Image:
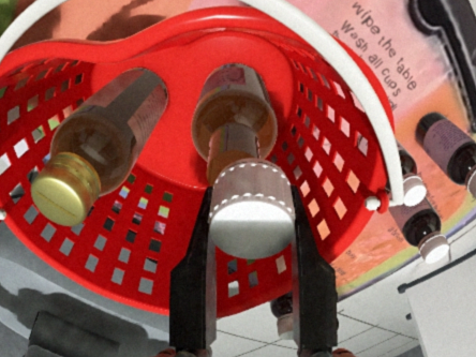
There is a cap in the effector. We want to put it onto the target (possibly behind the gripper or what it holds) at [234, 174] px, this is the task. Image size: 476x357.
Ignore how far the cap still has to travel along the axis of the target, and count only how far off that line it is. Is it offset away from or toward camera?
Away
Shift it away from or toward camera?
Toward
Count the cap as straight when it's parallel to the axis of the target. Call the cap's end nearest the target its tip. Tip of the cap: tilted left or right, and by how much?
Right by 3.5°
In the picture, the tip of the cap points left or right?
right
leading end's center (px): (252, 188)
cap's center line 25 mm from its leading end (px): (251, 232)
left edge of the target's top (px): (206, 176)
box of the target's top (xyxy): [206, 150, 262, 196]
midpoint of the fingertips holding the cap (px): (251, 186)
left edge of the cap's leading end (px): (215, 189)
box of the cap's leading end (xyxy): [215, 157, 288, 215]
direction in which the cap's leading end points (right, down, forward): [0.03, -0.64, 0.77]
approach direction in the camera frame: [-0.03, -0.64, 0.76]
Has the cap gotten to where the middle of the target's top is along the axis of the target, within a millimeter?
no
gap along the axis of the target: 5.6 mm
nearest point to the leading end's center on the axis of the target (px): (234, 182)
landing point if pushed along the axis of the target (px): (251, 180)
